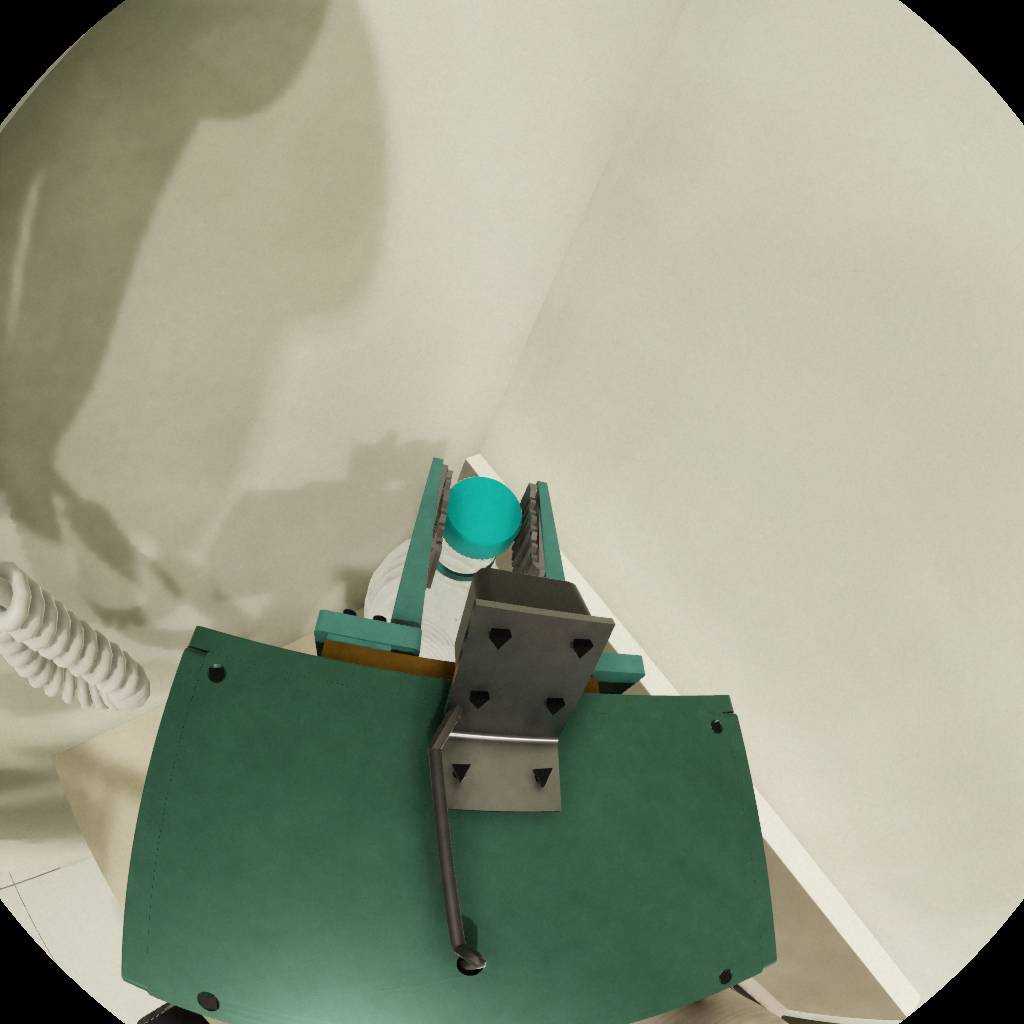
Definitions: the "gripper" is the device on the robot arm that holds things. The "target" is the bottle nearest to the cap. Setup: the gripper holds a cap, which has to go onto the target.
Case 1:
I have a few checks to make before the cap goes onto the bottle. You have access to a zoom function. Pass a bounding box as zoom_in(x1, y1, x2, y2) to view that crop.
zoom_in(400, 460, 560, 620)
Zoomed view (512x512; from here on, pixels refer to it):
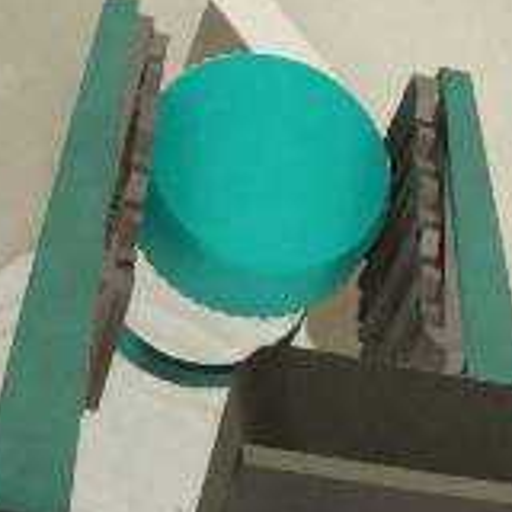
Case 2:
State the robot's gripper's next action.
Swing the cap's tail end 8 deg further from the camera, pivoting on its leading end. Move the cap 0.002 m to the left and 0.003 m nearer to the camera. Then slide it straight on.
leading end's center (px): x=248, y=202
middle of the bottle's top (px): x=222, y=227
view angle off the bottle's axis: 37 deg
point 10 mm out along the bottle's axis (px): x=243, y=181
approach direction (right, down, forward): [-0.32, 0.58, 0.74]
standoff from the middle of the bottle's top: 0.004 m
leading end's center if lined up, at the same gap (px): x=229, y=211
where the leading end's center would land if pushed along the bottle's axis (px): x=241, y=218
